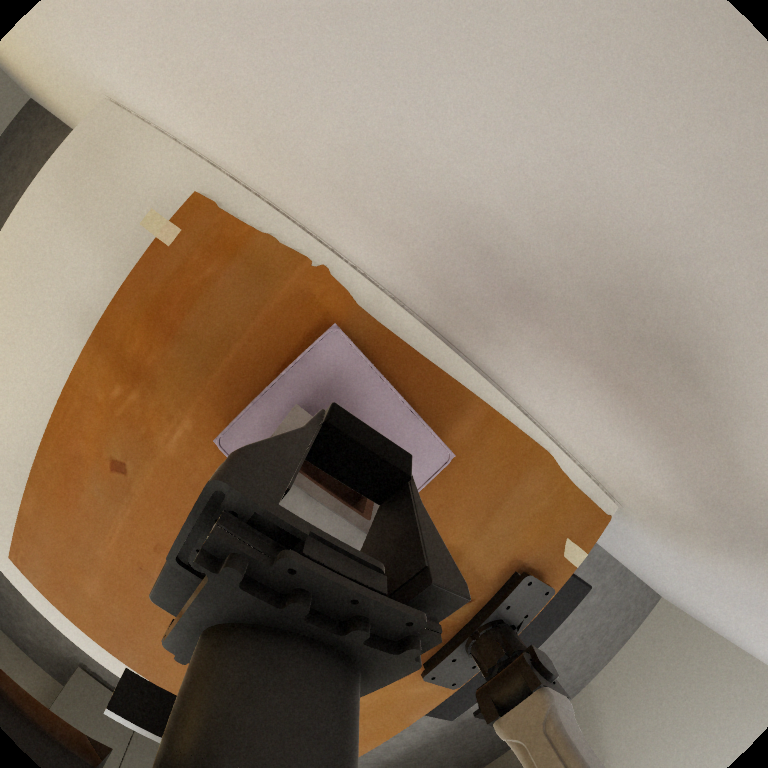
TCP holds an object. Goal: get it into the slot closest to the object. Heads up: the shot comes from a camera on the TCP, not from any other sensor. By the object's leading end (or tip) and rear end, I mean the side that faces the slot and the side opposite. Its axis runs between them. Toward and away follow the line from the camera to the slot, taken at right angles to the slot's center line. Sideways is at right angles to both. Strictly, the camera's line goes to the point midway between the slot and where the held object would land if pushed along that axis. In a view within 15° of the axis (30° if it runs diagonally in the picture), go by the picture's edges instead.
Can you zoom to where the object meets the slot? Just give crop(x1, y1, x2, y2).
crop(190, 380, 400, 590)
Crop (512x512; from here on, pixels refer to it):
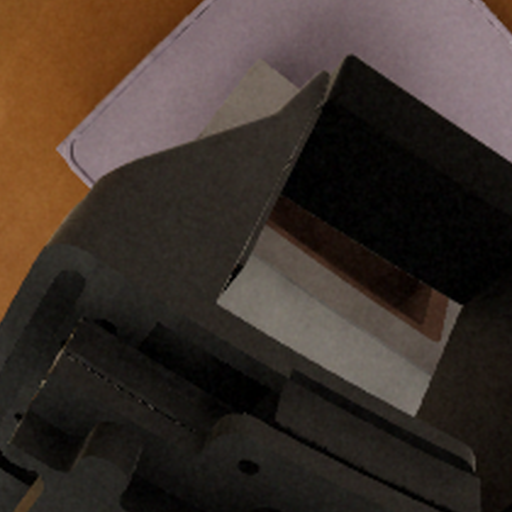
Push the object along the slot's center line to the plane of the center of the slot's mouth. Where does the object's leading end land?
[305, 287]
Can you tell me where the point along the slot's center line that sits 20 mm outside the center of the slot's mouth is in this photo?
[394, 193]
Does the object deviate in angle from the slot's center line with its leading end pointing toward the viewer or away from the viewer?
away
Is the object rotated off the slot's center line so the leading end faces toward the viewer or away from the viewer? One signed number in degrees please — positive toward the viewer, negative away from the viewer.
-3
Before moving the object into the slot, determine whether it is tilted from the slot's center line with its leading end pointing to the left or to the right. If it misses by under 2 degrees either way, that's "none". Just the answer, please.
none
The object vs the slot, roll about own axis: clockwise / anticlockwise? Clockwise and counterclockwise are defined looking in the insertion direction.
anticlockwise
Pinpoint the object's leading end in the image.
[373, 220]
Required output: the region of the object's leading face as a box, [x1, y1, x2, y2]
[259, 128, 472, 311]
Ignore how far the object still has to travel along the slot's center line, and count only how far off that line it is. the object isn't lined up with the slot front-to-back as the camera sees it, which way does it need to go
back, away from the camera
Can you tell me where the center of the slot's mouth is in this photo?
[347, 240]
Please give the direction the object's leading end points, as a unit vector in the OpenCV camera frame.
[-0.61, 0.68, 0.40]
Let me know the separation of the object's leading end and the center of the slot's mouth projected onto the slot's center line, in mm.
27.1
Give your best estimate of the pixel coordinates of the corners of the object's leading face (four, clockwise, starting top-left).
[285, 128], [472, 248], [464, 311], [259, 184]
